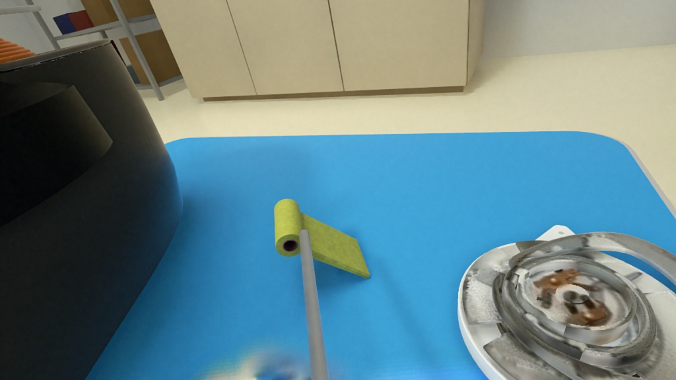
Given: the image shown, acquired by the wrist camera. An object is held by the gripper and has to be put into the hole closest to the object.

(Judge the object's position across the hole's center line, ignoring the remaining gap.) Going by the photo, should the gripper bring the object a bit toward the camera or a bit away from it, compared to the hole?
A bit away from the camera, 9 mm.

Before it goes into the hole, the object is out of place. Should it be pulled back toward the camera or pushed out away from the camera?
Pushed out

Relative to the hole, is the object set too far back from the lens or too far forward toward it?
Too far forward toward the lens, 9 mm.

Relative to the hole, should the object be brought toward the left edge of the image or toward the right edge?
It should be brought toward the left edge.

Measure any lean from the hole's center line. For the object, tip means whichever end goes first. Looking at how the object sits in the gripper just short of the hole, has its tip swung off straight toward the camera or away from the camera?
Its tip has swung 6° away from the camera.

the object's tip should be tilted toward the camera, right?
yes
